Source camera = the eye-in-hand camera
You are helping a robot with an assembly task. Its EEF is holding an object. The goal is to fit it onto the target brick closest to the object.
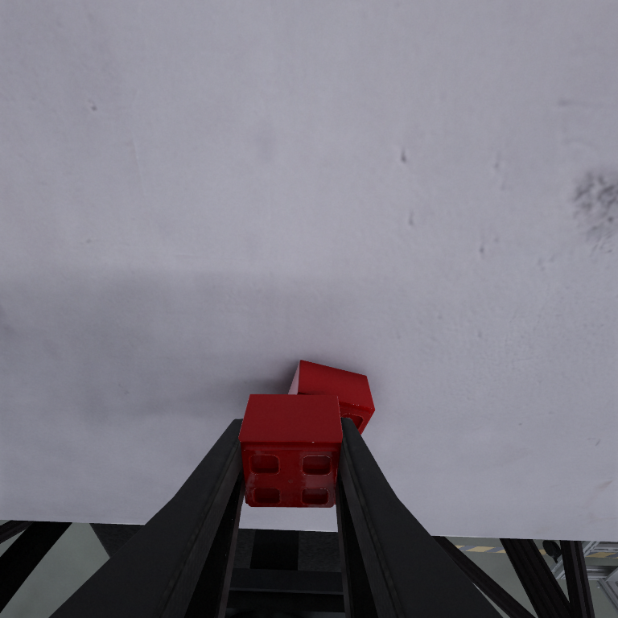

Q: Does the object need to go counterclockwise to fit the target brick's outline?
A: No
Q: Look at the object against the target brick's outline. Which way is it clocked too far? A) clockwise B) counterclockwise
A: B
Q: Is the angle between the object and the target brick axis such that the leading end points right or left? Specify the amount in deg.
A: left, 1°
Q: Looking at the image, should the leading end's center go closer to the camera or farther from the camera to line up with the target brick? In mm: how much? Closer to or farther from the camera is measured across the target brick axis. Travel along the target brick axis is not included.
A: farther, 7 mm
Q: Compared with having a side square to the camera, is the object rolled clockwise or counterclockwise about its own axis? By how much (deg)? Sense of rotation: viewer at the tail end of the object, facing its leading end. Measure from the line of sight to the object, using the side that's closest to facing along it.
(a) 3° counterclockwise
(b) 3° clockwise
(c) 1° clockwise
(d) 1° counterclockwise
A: a
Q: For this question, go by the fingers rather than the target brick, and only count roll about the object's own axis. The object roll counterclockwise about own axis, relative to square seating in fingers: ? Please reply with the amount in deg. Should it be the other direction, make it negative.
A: 1
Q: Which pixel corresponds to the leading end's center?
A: (293, 425)
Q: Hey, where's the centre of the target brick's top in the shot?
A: (325, 431)
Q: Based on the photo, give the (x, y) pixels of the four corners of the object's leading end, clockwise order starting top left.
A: (249, 393), (337, 394), (332, 453), (255, 452)
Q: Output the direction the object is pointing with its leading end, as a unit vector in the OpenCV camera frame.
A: [0.00, -0.44, 0.90]
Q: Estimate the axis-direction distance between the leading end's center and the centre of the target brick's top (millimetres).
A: 3 mm
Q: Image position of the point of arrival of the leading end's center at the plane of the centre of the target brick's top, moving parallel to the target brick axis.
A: (294, 418)
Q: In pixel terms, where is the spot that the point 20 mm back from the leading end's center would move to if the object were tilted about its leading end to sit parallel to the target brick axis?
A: (289, 479)
